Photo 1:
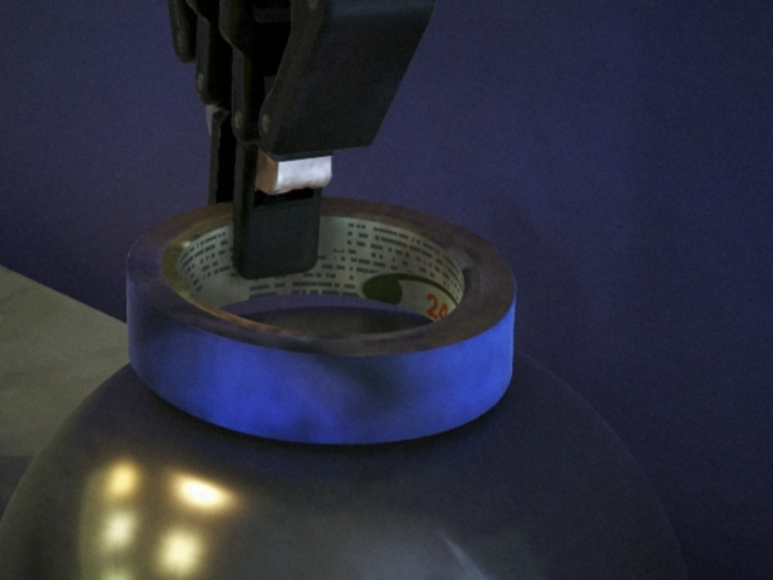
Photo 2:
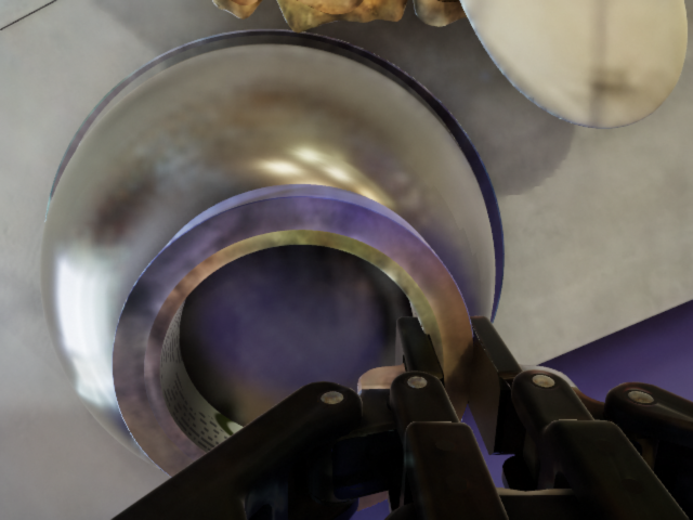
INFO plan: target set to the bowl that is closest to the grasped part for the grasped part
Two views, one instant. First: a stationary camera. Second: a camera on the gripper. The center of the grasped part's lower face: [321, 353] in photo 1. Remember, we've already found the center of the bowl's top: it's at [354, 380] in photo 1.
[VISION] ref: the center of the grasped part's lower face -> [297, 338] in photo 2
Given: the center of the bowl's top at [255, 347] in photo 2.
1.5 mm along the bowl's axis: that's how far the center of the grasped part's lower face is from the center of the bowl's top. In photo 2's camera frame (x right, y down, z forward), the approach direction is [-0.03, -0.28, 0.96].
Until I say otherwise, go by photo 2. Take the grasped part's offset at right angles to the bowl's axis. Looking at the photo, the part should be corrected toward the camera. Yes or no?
No
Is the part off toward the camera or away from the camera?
toward the camera
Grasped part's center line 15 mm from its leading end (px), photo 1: [324, 299]
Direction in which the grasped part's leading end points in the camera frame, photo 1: [-0.06, 0.91, 0.41]
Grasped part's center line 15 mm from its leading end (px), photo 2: [294, 360]
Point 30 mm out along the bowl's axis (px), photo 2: [241, 396]
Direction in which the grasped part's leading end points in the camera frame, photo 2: [-0.02, -0.28, 0.96]
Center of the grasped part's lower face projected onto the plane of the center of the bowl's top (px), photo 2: [298, 337]
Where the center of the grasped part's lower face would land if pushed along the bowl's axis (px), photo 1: [321, 359]
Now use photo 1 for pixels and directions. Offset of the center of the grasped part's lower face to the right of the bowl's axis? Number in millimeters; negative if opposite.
-8
